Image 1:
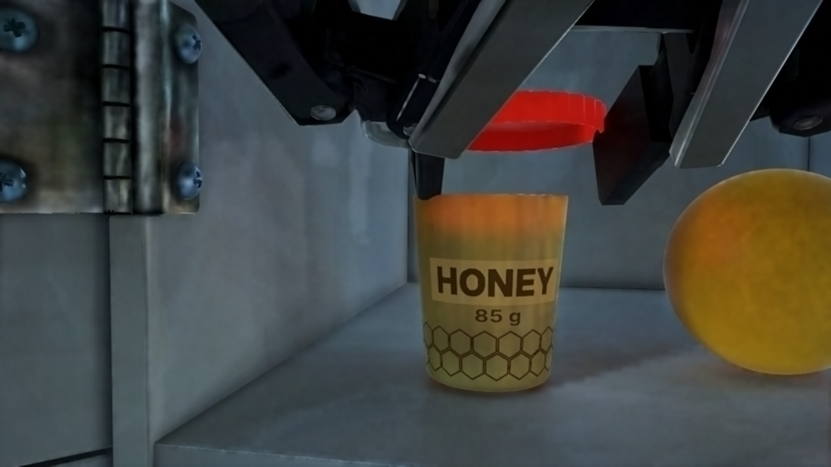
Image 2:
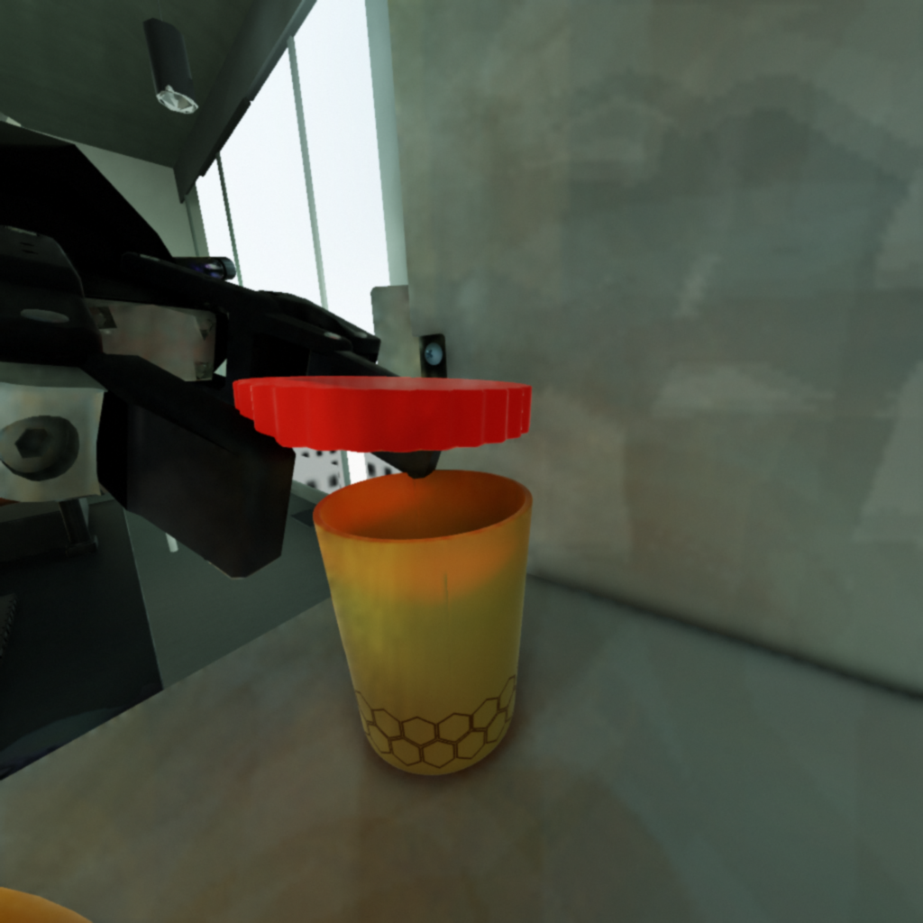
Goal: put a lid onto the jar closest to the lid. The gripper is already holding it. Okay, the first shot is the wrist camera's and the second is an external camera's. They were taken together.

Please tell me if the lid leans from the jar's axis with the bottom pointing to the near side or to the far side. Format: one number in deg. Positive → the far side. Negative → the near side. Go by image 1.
-3.8
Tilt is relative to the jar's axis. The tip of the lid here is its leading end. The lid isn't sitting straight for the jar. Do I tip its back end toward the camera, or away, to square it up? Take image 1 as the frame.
Toward
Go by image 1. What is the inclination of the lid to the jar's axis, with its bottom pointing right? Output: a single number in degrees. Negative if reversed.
+1.4
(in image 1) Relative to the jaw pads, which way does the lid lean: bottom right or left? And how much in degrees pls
Right, 1.5°
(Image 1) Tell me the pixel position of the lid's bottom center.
[515, 138]
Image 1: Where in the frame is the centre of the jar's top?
[489, 195]
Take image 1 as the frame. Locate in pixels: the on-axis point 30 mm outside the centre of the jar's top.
[490, 92]
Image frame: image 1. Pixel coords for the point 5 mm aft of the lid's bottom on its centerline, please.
[515, 121]
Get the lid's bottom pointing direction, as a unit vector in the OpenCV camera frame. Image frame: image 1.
[0.01, 1.00, -0.02]
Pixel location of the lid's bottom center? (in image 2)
[393, 423]
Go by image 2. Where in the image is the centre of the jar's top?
[425, 495]
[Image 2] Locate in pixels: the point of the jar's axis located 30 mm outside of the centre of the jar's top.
[414, 349]
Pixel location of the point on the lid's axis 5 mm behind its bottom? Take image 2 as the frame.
[393, 396]
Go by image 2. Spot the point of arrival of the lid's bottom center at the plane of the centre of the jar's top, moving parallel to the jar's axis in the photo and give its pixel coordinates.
[401, 506]
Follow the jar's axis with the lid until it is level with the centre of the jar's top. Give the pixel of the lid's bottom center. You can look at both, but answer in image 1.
[514, 195]
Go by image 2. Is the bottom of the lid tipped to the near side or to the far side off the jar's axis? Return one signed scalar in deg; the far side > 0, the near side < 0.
+1.6
